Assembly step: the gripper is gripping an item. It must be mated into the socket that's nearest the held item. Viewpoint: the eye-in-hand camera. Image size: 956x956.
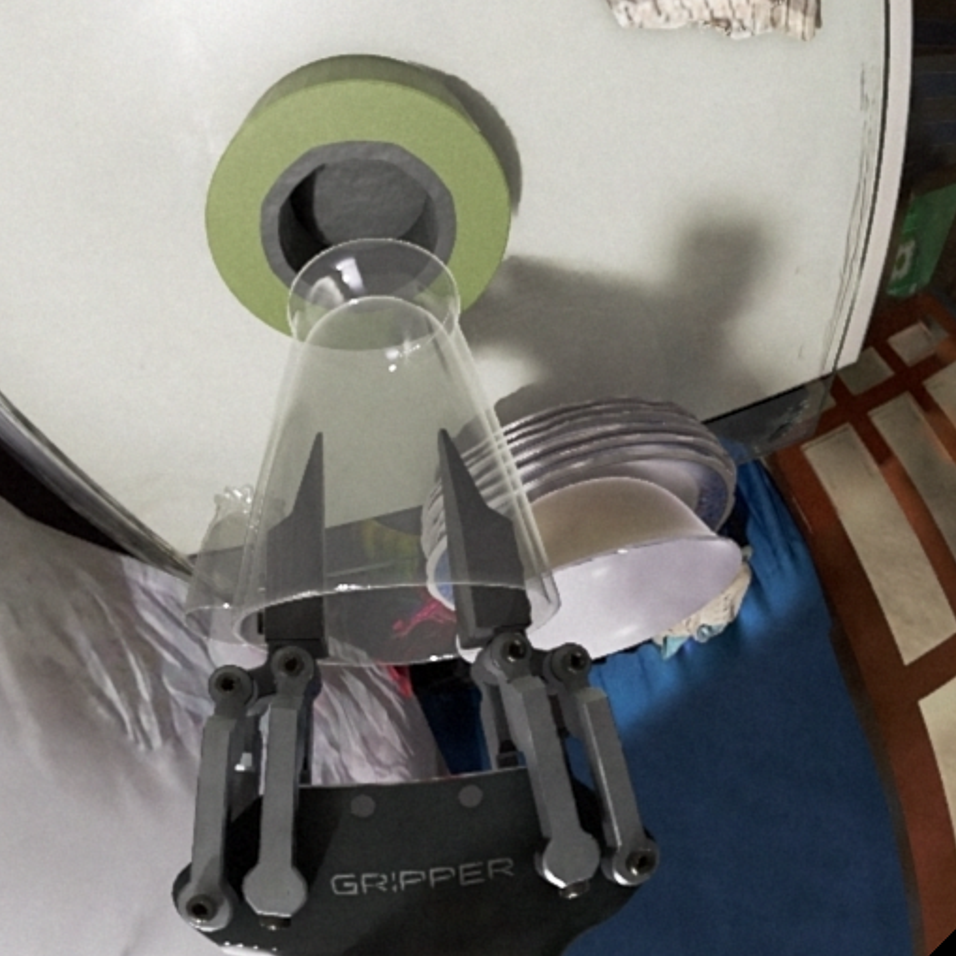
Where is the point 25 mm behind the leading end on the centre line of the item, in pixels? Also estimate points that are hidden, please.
(377, 358)

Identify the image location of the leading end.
(373, 303)

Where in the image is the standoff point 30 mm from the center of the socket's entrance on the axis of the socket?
(359, 275)

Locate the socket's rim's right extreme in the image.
(439, 230)

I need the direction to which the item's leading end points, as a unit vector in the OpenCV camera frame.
[-0.07, -0.76, 0.65]

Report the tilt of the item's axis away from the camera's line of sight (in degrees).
42

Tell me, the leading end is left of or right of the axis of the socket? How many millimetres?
4.4 mm right

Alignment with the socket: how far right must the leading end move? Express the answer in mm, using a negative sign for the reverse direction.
-4.4

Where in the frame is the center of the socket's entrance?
(358, 232)

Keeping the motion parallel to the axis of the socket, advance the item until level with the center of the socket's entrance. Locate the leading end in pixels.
(370, 257)

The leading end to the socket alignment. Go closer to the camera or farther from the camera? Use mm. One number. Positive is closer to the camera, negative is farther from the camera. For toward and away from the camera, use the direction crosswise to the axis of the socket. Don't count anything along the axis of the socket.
10.8

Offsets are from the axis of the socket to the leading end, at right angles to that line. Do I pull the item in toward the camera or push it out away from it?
Pull it in toward the camera, 10.8 mm.

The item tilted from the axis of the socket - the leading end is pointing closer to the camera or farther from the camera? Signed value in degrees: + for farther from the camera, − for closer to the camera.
-7

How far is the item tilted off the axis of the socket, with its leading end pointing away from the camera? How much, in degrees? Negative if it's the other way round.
-7

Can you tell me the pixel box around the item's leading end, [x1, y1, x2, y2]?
[290, 235, 455, 359]
